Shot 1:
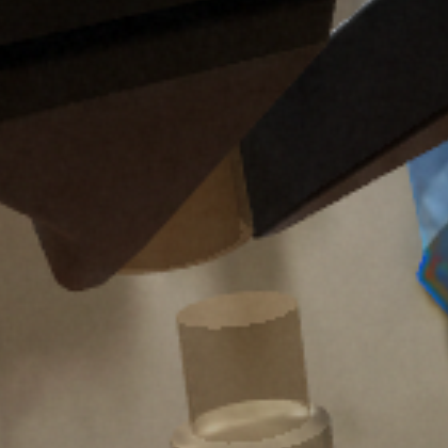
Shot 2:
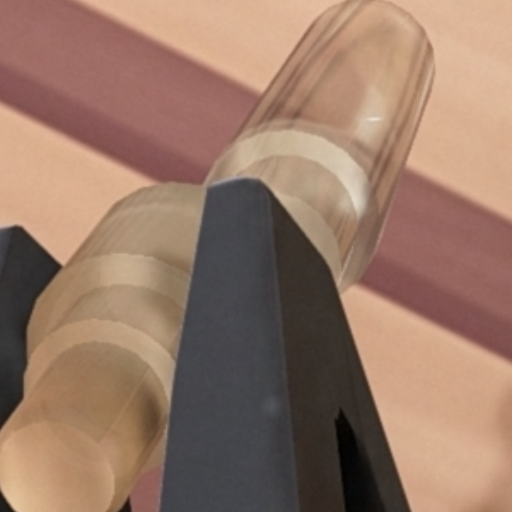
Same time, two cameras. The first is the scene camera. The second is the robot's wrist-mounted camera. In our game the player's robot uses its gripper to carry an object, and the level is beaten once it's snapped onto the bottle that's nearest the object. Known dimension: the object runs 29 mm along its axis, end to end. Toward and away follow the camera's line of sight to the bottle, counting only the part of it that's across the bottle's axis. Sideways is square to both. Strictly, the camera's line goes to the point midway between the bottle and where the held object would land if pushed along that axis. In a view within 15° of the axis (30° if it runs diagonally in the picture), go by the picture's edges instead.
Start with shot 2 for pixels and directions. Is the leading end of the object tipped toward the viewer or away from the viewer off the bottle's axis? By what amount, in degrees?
6° toward
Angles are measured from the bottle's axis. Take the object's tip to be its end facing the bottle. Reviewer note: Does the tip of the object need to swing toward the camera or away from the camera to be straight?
The tip needs to swing 6° away from the camera.
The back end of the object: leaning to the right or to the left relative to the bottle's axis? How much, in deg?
1° left
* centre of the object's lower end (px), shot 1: [172, 243]
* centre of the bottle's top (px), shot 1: [237, 309]
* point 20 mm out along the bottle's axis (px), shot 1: [209, 80]
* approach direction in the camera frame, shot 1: [0.09, 0.97, 0.22]
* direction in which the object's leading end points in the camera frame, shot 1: [0.13, 0.94, 0.32]
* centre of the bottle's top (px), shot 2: [267, 262]
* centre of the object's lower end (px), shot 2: [184, 279]
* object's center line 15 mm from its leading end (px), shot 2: [123, 371]
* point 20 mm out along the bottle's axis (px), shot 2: [217, 358]
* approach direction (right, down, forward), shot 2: [0.15, -0.25, 0.96]
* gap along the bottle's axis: 6 mm
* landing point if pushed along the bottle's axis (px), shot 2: [201, 251]
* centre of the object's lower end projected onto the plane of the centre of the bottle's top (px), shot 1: [182, 315]
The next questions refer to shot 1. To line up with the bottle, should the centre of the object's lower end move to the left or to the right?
right
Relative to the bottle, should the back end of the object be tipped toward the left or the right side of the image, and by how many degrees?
Toward the right side, 3 degrees
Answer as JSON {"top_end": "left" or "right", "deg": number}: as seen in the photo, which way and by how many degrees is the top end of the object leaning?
{"top_end": "left", "deg": 3}
